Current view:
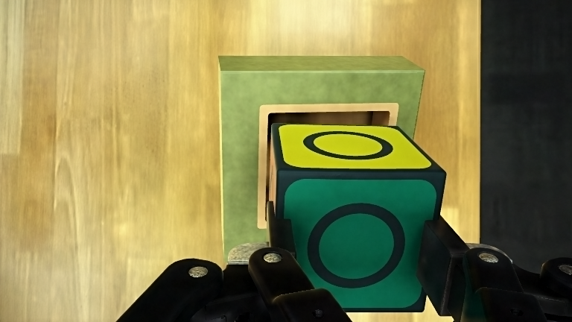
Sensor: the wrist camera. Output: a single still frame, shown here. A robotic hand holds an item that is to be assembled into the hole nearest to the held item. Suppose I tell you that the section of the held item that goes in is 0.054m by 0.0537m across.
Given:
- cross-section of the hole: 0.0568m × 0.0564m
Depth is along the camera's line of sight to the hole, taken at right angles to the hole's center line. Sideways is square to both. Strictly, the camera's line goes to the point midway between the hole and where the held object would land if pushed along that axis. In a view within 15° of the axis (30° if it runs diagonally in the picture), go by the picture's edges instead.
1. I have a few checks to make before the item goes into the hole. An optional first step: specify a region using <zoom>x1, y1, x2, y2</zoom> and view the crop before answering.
<zoom>170, 10, 440, 280</zoom>
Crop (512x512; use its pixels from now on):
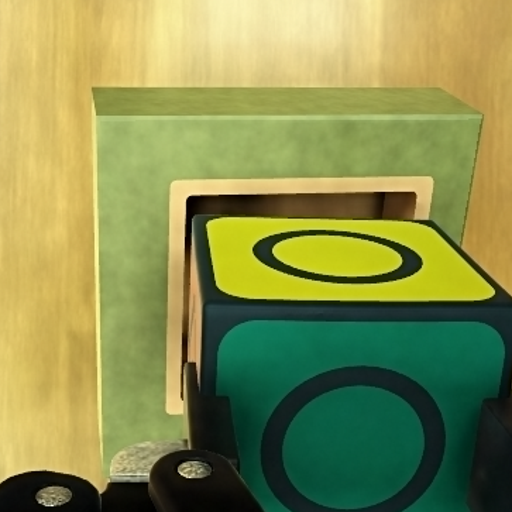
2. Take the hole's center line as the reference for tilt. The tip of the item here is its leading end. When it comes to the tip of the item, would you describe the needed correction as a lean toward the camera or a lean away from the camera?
Toward
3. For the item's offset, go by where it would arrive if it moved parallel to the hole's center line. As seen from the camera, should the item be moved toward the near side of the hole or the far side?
far
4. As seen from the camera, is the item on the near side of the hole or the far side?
near
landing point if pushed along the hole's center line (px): [286, 291]
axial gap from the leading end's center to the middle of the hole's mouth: 1.92 cm
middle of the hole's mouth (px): [295, 300]
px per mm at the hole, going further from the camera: 3.5
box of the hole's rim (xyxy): [180, 191, 418, 402]
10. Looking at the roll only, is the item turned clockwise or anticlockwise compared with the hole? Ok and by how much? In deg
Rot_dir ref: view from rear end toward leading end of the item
0.5° clockwise
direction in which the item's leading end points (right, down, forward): [-0.06, -0.34, 0.94]
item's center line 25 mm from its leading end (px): [324, 374]
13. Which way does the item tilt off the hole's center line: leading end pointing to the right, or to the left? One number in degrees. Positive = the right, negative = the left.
2.7
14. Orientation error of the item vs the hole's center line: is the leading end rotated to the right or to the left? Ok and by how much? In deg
2.7° right
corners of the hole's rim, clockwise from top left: [185, 195], [418, 191], [389, 390], [180, 402]
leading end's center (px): [306, 328]
